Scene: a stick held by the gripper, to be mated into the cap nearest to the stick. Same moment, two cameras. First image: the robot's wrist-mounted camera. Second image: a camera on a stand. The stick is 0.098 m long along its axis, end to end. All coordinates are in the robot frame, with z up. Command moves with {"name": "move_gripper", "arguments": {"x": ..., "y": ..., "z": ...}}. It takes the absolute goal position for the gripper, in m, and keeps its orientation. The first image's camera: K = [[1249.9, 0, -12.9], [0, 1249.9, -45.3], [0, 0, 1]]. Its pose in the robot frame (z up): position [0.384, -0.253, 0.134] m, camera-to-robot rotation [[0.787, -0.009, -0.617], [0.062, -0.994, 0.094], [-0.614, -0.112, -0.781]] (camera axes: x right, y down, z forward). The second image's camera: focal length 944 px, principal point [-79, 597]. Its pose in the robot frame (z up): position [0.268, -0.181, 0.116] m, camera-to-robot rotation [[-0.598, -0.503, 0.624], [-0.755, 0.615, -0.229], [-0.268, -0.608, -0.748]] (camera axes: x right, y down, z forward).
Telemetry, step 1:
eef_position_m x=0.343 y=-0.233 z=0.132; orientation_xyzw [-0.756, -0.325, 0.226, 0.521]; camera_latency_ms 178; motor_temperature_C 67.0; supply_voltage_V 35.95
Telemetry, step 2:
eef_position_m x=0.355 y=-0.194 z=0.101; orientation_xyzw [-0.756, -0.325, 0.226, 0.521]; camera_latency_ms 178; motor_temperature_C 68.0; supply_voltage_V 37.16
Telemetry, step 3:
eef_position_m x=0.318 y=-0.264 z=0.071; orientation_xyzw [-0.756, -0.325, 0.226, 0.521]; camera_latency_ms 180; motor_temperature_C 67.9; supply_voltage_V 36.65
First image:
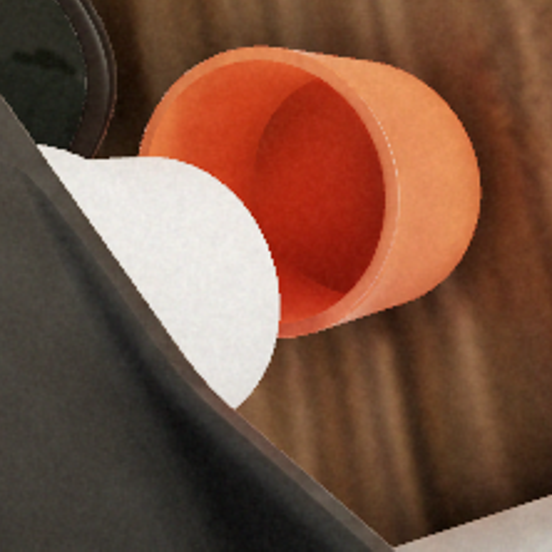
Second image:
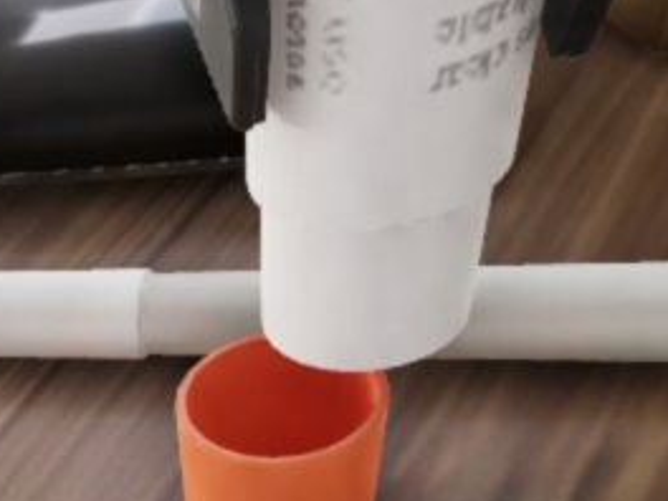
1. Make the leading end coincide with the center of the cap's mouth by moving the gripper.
{"name": "move_gripper", "arguments": {"x": 0.323, "y": -0.255, "z": 0.062}}

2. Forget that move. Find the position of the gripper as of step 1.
x=0.343 y=-0.233 z=0.132

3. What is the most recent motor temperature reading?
67.9 C
